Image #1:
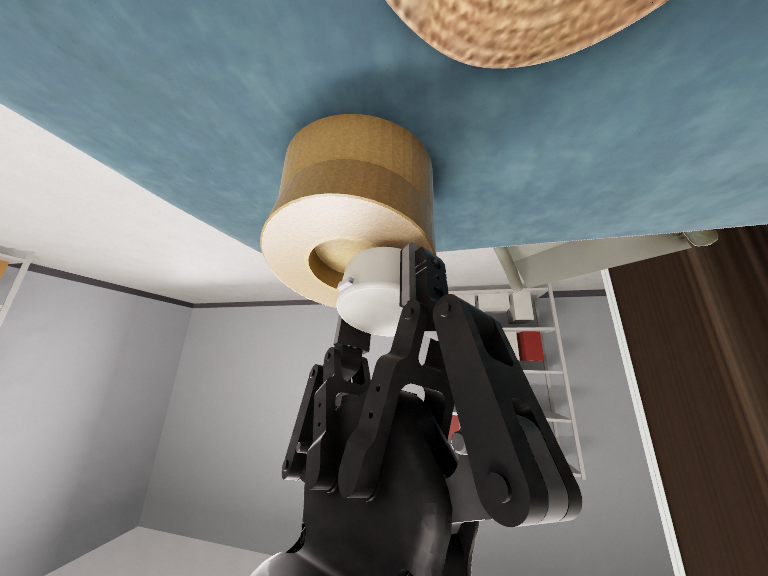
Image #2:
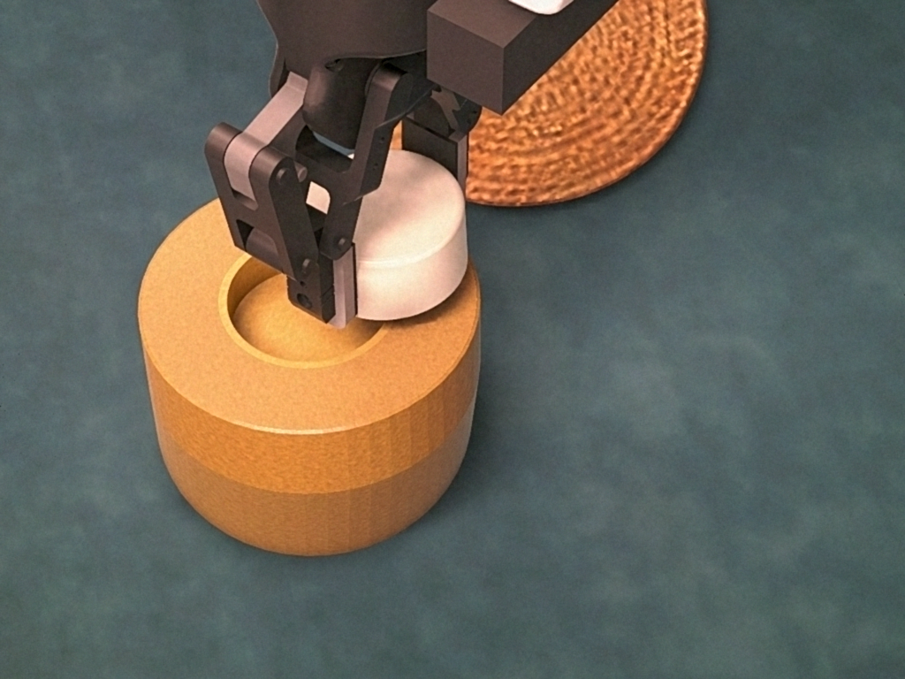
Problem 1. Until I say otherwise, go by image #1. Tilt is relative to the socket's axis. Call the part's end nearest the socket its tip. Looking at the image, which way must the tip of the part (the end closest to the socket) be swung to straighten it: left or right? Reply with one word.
left
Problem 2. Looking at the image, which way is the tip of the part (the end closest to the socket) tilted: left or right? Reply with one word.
right
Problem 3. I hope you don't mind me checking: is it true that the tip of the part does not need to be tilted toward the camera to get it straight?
No
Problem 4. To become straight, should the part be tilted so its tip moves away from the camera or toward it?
It should be tilted so its tip moves toward the camera.
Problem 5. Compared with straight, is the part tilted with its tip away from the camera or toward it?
It's tilted with its tip away from the camera.
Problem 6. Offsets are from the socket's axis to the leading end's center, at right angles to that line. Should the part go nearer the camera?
No
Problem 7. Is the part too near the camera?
Yes
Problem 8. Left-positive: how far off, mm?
-25.3 mm
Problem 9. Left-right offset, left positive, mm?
-25.3 mm
